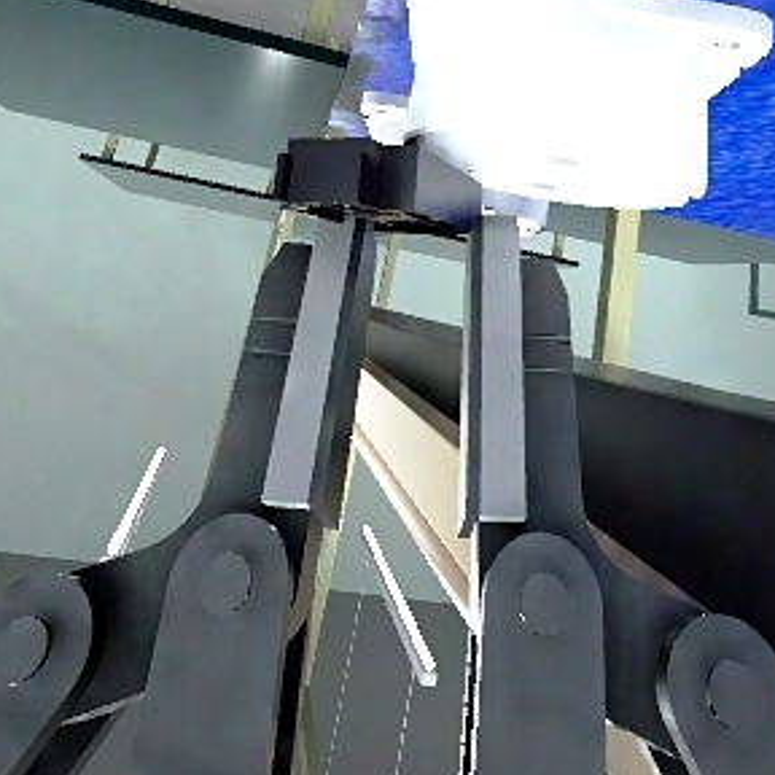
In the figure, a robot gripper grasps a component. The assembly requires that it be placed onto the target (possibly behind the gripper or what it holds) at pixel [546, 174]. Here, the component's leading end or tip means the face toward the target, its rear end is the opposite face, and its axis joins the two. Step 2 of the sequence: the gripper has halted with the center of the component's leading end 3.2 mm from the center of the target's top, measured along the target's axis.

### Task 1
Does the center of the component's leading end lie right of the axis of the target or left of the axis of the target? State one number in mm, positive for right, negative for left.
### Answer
-21.2
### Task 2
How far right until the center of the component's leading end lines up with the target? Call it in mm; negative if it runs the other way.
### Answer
21.2
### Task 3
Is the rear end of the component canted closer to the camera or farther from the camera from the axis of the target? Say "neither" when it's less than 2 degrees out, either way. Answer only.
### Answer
neither
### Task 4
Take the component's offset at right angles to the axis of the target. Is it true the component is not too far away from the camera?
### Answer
Yes
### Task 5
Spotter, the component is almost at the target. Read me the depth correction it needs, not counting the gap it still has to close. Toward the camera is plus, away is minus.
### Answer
-2.7 mm
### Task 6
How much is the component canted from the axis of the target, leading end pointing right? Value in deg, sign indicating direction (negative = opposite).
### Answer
-7
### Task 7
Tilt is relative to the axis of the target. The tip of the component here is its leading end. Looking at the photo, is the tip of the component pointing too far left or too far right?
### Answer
It's pointing too far left.
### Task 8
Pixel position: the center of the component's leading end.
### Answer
[389, 165]
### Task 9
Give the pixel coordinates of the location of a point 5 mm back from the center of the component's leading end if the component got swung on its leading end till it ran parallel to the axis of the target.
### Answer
[381, 202]
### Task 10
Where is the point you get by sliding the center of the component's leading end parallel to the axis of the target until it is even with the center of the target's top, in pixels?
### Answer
[394, 142]
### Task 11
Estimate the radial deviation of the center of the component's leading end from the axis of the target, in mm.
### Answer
21.4 mm
